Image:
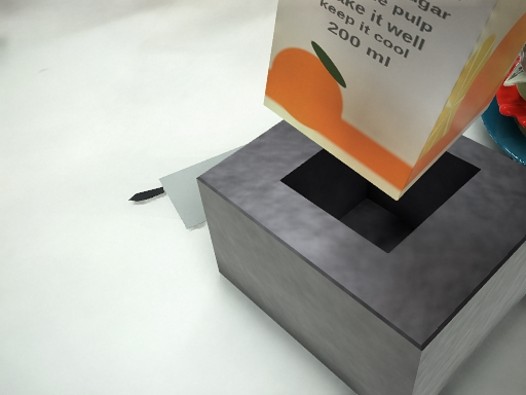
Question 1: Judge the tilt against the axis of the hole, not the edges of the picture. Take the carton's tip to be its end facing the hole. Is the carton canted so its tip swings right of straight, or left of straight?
Left

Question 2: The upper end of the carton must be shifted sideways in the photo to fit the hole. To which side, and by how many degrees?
Left, 13°

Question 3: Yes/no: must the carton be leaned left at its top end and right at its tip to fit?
yes

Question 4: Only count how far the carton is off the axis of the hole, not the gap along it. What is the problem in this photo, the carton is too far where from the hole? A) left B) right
A

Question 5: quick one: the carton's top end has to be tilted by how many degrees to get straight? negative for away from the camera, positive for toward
-5°

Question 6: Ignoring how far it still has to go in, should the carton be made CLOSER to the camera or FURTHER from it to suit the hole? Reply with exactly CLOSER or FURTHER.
FURTHER

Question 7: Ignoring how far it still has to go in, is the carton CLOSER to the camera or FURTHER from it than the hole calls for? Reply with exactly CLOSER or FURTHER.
CLOSER

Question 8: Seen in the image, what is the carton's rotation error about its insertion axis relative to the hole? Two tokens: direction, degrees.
anticlockwise 5

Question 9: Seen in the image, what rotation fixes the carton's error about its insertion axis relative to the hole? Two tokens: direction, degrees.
clockwise 5

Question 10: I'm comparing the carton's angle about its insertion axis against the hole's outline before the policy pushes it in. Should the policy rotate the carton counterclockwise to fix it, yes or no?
No.
